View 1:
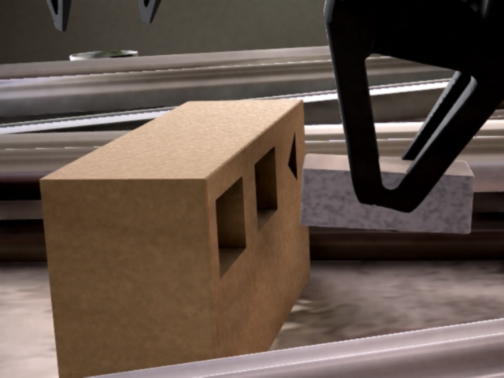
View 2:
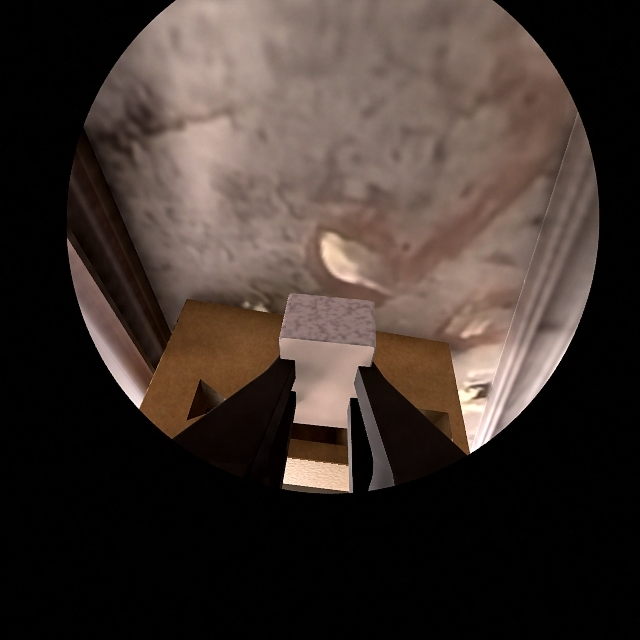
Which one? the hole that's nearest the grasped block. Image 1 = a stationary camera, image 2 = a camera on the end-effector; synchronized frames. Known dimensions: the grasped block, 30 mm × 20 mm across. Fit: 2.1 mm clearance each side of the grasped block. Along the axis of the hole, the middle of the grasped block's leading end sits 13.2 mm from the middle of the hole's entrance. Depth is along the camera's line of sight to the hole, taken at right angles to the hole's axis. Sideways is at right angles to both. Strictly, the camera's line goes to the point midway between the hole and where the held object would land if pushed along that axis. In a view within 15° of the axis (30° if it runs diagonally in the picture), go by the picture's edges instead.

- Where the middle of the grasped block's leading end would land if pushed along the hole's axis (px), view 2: (316, 416)
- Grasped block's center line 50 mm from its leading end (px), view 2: (328, 333)

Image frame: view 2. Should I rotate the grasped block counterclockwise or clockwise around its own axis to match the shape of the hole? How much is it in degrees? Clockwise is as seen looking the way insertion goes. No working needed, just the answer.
Counterclockwise, 1°

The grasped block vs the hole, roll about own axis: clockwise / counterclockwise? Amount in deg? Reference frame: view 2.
Clockwise, 1°

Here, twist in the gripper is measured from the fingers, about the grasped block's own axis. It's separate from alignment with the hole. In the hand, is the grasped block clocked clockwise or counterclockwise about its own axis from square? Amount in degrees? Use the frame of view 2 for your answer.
Clockwise, 1°
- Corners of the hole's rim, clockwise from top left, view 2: (284, 388), (351, 398), (350, 446), (276, 436)
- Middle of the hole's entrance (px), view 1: (266, 187)

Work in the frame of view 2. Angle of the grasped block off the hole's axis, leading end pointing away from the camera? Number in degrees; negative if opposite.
-2

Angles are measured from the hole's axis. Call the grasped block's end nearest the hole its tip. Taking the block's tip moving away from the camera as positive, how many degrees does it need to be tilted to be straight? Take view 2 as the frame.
2°
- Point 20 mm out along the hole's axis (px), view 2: (323, 399)
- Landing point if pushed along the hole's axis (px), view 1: (266, 188)
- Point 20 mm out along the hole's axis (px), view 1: (321, 187)
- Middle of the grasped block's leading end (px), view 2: (320, 405)
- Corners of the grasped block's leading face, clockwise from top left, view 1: (305, 153), (303, 206), (299, 225), (302, 168)
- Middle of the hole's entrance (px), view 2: (316, 416)
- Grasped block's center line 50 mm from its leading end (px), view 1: (445, 195)
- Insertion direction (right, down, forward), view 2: [-0.17, 0.60, 0.78]
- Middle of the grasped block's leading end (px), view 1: (302, 188)

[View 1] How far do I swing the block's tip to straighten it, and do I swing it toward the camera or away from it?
8°, away from the camera

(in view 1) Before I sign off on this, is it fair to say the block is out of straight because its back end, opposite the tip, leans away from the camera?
Yes
